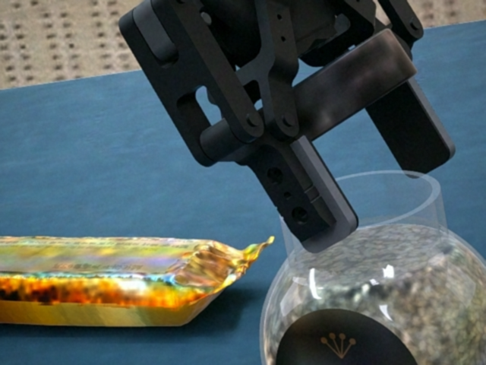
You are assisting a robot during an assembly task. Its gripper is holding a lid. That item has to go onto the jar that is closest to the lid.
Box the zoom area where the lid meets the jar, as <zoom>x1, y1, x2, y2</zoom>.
<zoom>186, 50, 486, 350</zoom>
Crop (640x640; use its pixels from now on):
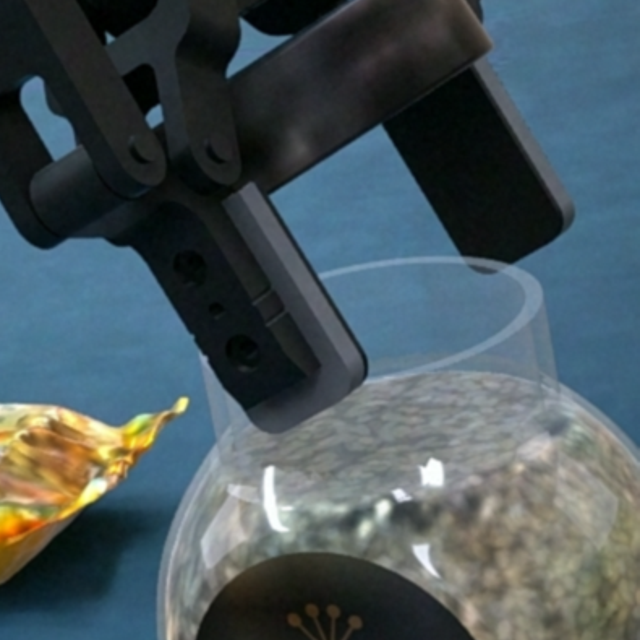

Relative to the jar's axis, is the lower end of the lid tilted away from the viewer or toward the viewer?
Toward

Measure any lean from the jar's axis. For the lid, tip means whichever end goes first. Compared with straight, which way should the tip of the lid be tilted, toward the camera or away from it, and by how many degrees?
Away from the camera, 16.9°

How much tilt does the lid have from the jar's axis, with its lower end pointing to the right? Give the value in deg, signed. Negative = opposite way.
22.0

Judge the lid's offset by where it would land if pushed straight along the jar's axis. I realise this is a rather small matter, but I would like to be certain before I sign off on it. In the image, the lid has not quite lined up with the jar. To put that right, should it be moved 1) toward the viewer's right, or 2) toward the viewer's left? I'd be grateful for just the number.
1
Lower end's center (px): (333, 152)
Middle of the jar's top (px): (370, 320)
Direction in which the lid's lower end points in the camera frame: [0.54, 0.84, 0.01]
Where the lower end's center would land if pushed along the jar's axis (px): (365, 321)
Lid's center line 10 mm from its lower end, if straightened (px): (323, 96)
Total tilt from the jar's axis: 27.5 degrees
